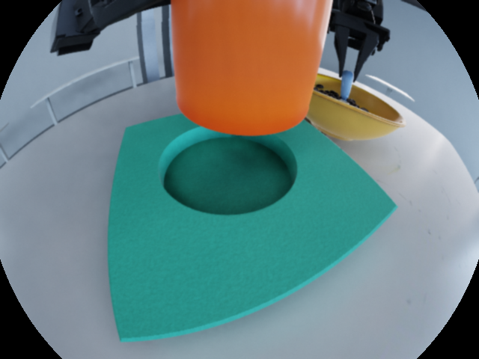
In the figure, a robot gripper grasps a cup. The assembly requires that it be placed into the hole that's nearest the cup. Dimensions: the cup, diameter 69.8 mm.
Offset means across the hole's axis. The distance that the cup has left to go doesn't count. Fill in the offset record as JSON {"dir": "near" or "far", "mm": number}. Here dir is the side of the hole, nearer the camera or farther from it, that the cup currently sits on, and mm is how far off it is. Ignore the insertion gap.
{"dir": "far", "mm": 22}
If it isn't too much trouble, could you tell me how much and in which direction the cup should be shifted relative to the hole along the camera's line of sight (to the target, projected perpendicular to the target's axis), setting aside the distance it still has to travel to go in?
22 mm toward the camera
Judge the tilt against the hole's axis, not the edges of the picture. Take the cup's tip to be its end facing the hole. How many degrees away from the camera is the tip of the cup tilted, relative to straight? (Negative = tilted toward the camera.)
15°
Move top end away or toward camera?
away
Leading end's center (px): [243, 90]
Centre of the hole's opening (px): [227, 154]
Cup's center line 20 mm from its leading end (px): [246, 55]
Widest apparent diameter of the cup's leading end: 131 px
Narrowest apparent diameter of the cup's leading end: 71 px
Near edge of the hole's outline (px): [223, 214]
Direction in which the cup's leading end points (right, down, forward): [-0.05, 0.49, 0.87]
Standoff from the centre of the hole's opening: 27 mm
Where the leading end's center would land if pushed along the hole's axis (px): [240, 132]
